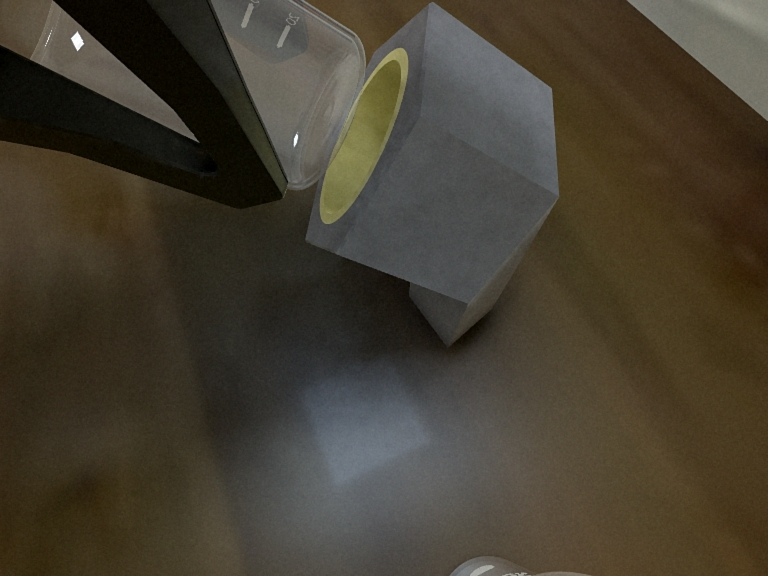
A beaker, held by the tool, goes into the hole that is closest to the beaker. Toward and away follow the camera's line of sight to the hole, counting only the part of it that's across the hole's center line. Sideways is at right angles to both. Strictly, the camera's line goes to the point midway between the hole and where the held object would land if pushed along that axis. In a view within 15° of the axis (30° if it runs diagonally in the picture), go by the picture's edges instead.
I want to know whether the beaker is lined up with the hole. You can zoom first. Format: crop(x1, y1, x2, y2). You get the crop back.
crop(230, 0, 490, 260)
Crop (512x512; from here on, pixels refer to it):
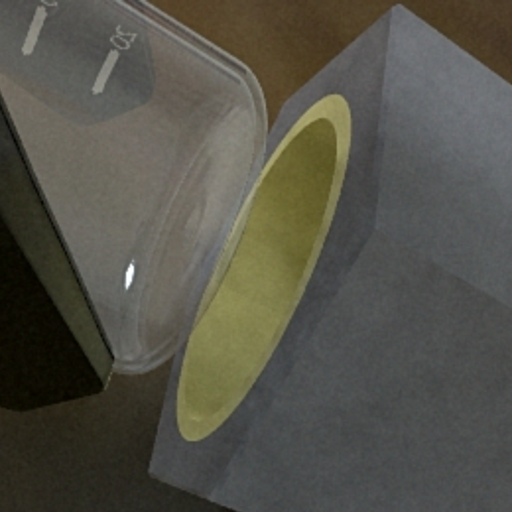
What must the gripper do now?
Tilt the beaker's back end 5 deg away from the camera, pivoting on its leading end. Shift the beaker 1 mm down in the image and 2 mm away from the camera. Then guide it straight in.
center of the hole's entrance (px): [251, 274]
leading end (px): [199, 237]
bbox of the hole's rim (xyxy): [185, 117, 336, 420]
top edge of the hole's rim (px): [321, 117]
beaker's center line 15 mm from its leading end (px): [91, 183]
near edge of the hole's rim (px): [293, 296]
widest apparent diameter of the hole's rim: 328 px
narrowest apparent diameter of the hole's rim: 80 px
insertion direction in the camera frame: [0.85, 0.31, 0.42]
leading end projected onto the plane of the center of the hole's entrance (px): [259, 268]
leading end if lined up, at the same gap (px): [193, 243]
